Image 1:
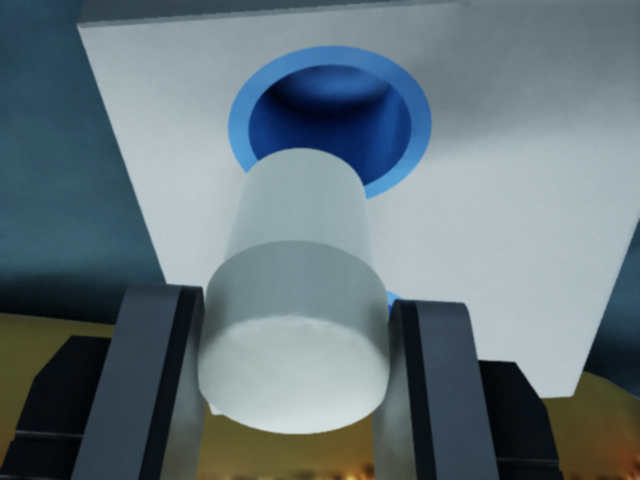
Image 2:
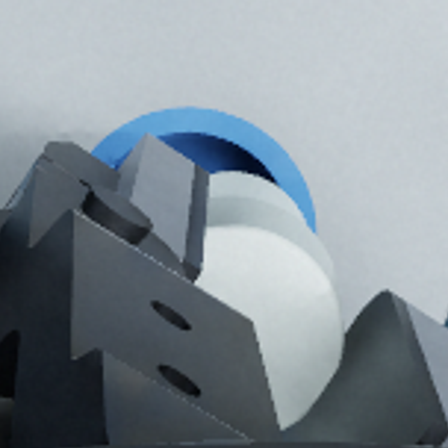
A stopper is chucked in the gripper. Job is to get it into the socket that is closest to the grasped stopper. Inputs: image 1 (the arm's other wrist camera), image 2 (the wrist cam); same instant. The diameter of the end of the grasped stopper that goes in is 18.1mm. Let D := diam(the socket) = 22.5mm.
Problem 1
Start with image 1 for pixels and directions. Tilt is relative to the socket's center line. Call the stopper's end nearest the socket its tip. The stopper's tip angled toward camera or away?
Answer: away
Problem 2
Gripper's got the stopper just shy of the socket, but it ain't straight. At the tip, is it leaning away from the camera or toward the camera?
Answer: Away
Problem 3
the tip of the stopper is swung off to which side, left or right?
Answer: right
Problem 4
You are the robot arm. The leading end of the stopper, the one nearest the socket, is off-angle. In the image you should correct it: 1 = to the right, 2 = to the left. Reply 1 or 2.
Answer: 2
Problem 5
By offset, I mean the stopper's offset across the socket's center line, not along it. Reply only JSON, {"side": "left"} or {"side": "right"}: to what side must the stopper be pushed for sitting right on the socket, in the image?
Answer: {"side": "right"}
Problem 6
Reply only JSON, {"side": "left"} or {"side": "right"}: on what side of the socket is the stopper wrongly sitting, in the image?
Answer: {"side": "left"}
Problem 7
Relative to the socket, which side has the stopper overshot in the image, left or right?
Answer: Left
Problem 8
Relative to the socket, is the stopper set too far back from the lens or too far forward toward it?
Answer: Too far back from the lens, 2.6 mm.
